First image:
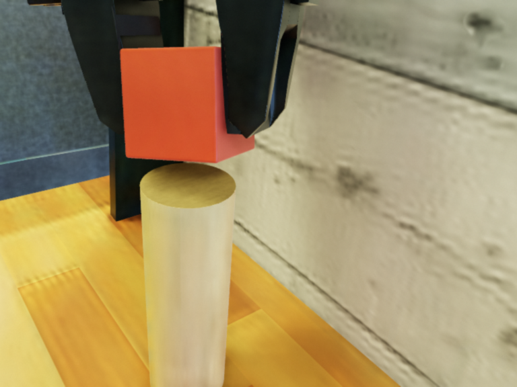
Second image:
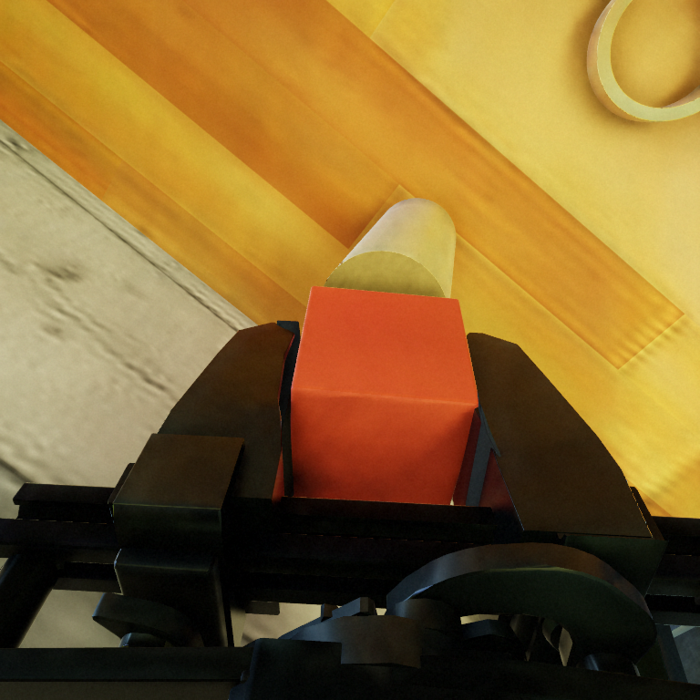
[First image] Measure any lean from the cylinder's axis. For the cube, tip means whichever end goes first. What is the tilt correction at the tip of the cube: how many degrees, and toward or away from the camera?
16° away from the camera
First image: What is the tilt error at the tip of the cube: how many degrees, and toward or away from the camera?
16° toward the camera
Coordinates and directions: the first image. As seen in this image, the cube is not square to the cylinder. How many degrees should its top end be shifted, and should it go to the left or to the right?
2 degrees, to the right
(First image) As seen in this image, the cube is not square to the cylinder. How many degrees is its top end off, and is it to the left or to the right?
2 degrees, to the left
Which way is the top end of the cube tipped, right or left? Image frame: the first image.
It's tipped left.
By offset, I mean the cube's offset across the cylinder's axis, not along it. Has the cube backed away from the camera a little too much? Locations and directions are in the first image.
Yes
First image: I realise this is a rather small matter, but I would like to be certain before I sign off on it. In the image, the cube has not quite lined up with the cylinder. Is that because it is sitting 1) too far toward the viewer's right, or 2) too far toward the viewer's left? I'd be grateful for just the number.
1
